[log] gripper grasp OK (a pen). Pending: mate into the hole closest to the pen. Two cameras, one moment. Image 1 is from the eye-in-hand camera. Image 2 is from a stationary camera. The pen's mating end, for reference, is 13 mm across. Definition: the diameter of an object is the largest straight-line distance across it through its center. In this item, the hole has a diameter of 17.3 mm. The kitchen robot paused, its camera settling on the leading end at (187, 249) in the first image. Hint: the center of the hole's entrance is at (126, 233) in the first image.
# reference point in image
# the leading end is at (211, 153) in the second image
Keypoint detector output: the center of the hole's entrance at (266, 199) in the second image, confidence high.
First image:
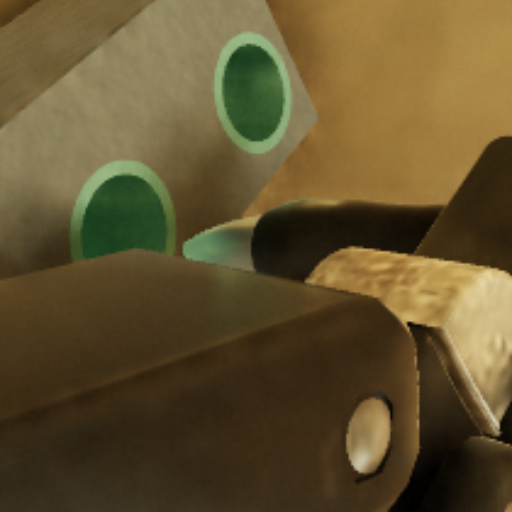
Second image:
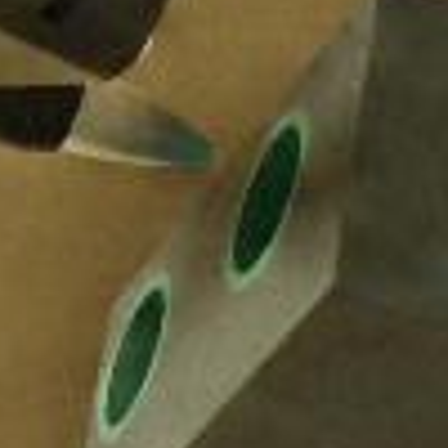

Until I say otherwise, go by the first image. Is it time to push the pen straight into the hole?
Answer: No. Move the pen 2.3 mm up in the image and 7.1 mm toward the camera. Then slide it straight in.
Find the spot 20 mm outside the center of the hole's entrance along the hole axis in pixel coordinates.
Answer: (227, 233)
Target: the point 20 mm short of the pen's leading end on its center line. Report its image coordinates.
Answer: (293, 248)
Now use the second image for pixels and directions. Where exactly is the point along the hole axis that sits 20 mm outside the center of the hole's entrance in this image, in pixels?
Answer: (97, 140)
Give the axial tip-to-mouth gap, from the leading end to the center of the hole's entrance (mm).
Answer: 5.8
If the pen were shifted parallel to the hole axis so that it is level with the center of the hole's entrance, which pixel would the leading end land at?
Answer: (259, 170)
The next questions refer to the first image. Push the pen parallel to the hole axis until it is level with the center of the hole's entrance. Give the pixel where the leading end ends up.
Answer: (159, 249)
